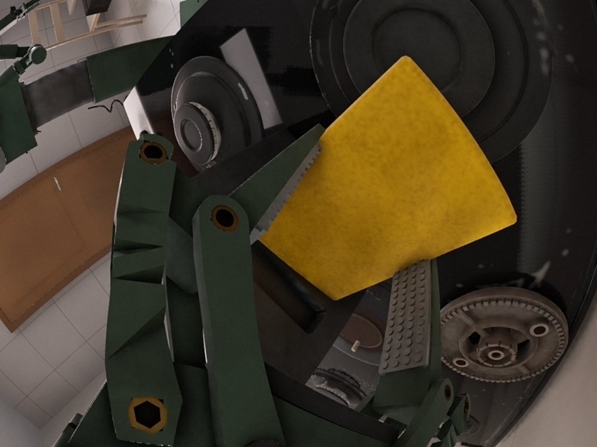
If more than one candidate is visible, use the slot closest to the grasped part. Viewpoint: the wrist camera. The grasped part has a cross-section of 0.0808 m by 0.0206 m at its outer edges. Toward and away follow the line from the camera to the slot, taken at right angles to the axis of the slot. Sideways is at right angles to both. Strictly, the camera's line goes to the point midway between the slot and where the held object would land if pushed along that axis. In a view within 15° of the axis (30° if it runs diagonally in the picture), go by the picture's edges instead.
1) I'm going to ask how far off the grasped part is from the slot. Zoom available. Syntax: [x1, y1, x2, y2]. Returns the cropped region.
[160, 40, 520, 400]
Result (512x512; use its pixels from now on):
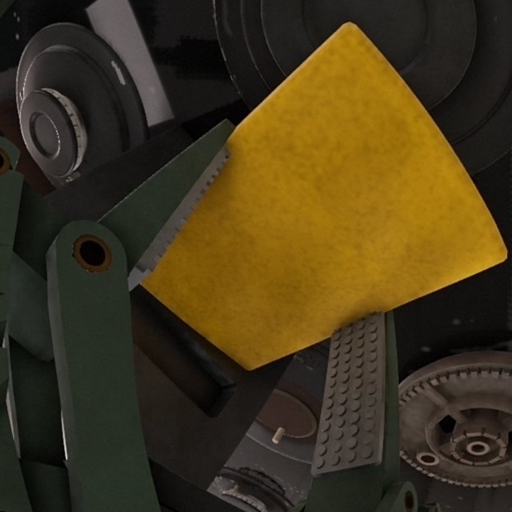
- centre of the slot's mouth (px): (161, 336)
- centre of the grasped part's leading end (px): (189, 304)
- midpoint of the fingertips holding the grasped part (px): (296, 223)
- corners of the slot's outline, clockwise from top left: (75, 277), (112, 249), (238, 386), (212, 422)
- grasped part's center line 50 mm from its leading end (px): (273, 251)
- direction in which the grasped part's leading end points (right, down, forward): [-0.59, 0.44, 0.68]
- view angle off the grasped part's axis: 43.0°
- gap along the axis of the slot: 4.0 mm
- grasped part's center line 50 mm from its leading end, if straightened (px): (261, 256)
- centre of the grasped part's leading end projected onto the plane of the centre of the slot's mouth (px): (185, 306)
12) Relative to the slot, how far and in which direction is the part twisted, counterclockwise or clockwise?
It's twisted 11.9° counterclockwise.
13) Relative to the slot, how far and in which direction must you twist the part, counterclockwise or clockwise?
Twist it 11.9° clockwise.
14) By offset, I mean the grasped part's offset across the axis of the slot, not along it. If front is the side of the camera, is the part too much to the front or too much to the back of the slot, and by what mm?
Too much to the back, 18.2 mm.
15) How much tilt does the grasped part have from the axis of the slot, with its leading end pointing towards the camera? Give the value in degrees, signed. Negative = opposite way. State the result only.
8.2
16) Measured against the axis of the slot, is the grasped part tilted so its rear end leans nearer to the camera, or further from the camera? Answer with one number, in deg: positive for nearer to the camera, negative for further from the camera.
-8.2
